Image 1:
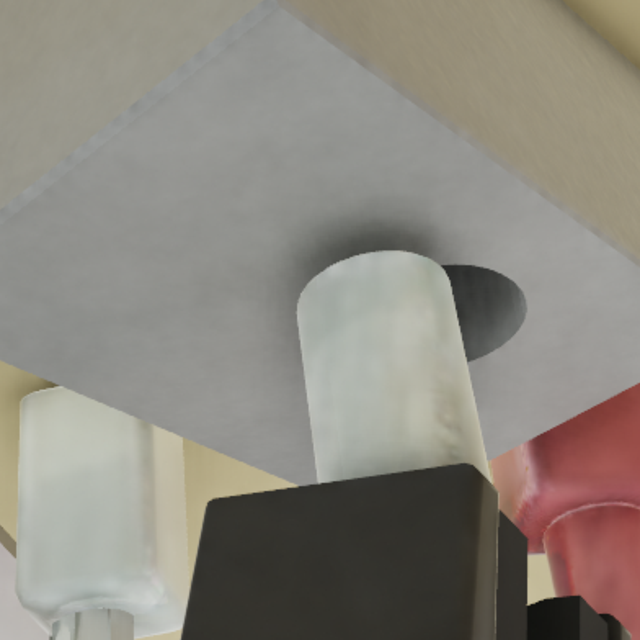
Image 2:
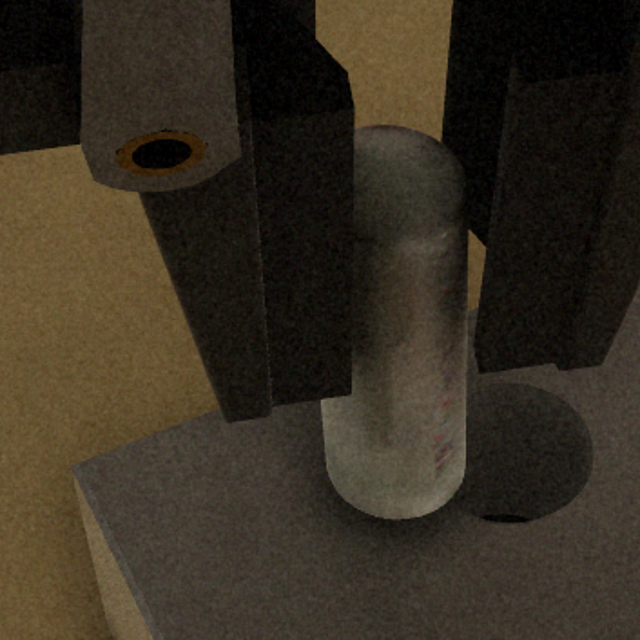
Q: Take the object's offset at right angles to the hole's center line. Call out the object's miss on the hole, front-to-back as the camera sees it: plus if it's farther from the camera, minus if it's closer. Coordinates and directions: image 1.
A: -11.5 mm
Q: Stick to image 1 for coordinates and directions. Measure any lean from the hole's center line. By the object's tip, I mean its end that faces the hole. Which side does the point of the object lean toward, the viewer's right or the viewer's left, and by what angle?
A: The viewer's left, 2°
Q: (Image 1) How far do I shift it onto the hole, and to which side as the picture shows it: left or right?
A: 6.2 mm to the right
